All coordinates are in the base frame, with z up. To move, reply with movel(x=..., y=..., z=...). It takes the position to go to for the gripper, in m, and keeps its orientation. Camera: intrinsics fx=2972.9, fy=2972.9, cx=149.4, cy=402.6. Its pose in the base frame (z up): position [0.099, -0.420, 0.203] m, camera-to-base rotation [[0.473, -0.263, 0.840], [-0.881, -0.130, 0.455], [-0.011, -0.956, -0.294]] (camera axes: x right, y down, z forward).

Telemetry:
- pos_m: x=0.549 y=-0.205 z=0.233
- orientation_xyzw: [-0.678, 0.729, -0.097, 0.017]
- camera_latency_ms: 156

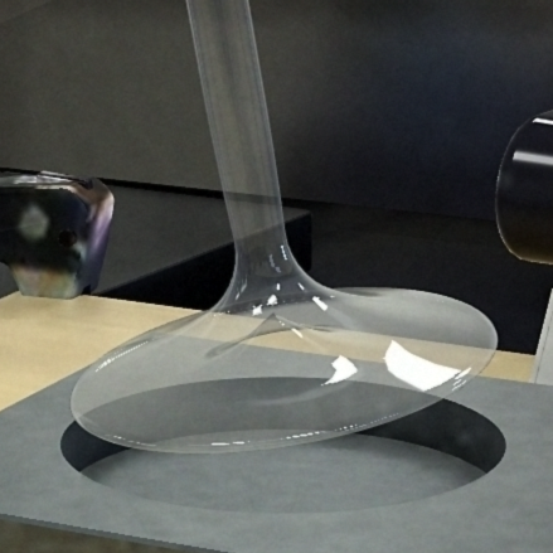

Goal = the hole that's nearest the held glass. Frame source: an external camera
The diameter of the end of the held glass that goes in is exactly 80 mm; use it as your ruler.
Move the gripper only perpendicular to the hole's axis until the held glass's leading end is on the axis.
movel(x=0.549, y=-0.205, z=0.233)
